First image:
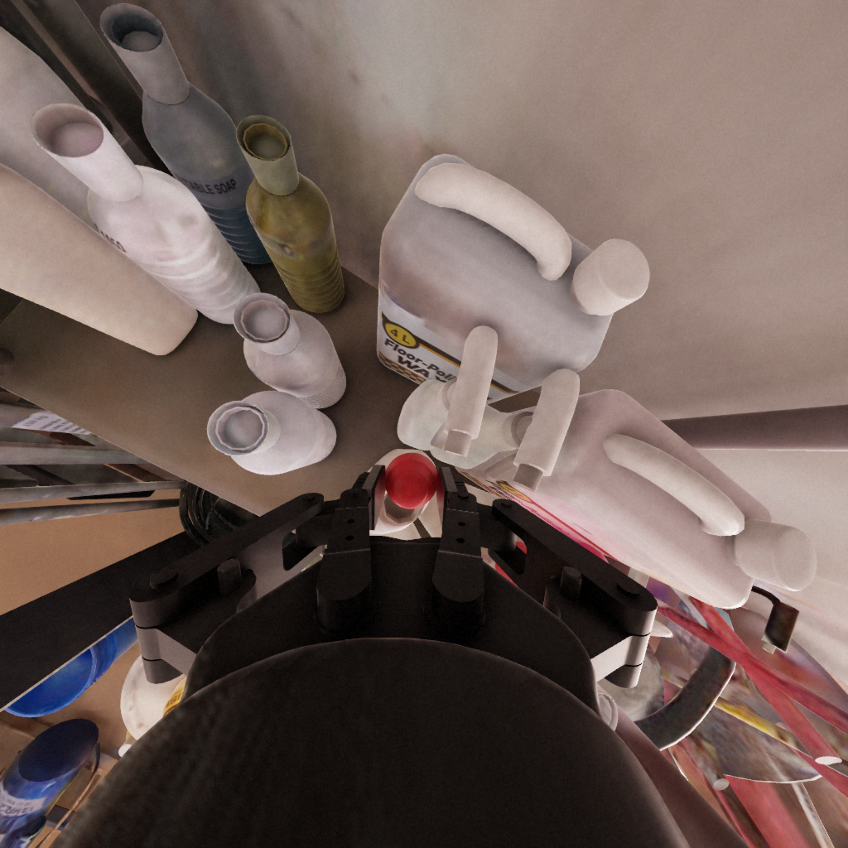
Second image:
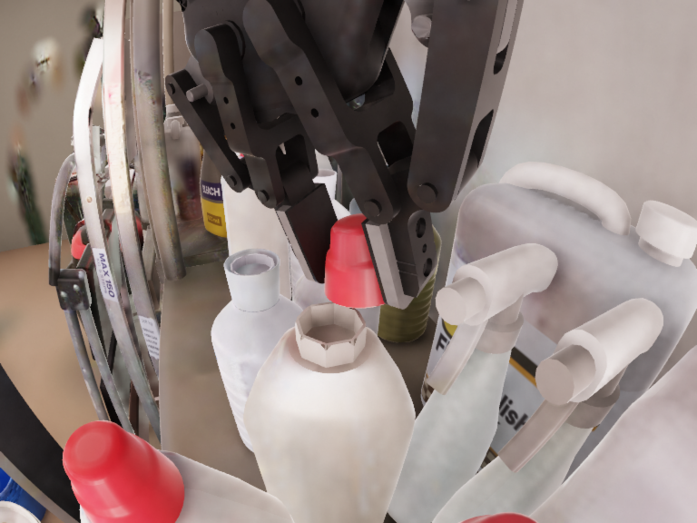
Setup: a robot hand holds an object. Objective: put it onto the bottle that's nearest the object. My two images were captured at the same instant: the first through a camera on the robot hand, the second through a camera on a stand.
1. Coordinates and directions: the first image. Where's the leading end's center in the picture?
(411, 479)

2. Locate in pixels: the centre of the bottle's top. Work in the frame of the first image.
(402, 504)

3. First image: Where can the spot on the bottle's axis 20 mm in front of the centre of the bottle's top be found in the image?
(406, 512)

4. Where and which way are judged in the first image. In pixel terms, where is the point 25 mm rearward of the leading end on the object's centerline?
(410, 488)

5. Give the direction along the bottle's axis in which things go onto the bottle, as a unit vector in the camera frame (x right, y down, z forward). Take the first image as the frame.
[-0.20, 0.08, 0.98]

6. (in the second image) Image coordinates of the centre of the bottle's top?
(330, 321)

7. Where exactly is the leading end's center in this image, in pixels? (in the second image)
(366, 285)

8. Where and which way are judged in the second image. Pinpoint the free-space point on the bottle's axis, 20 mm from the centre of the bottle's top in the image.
(330, 278)

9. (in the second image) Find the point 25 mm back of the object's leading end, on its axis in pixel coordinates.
(358, 228)

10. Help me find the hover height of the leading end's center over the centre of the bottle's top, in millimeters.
10.0 mm

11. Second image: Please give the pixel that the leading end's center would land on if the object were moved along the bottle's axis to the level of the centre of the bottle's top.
(365, 305)

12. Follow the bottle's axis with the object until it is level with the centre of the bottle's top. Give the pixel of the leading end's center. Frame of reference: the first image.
(409, 477)

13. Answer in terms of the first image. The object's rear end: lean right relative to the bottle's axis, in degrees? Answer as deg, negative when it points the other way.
-10.1

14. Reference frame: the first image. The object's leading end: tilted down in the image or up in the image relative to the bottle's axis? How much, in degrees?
up, 3.4°

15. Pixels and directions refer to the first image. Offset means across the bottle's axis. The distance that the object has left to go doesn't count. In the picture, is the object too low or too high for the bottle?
It's too high in the picture.

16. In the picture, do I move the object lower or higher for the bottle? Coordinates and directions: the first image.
Move it lower in the picture.
